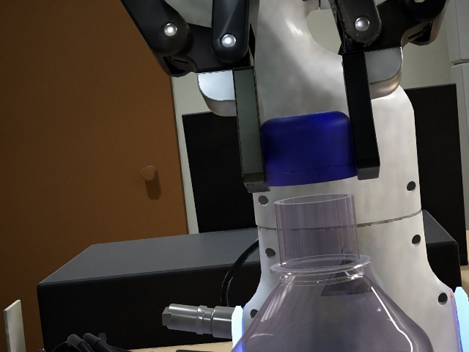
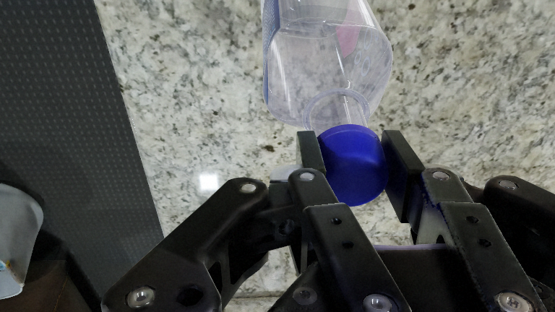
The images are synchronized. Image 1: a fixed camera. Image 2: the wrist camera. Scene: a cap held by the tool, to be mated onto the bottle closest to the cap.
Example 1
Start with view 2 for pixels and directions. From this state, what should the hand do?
Move the cap 1.9 mm away from the camera. Then push it straight on.
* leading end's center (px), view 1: (310, 180)
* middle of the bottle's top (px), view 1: (313, 198)
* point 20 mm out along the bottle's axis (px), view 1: (306, 135)
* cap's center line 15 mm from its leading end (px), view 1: (305, 132)
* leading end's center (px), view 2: (344, 151)
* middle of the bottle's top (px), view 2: (342, 146)
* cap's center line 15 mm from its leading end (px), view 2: (350, 177)
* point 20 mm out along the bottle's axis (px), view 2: (350, 179)
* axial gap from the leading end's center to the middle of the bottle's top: 5.8 mm
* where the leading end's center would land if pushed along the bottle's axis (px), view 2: (342, 142)
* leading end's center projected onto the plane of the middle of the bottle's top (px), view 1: (312, 198)
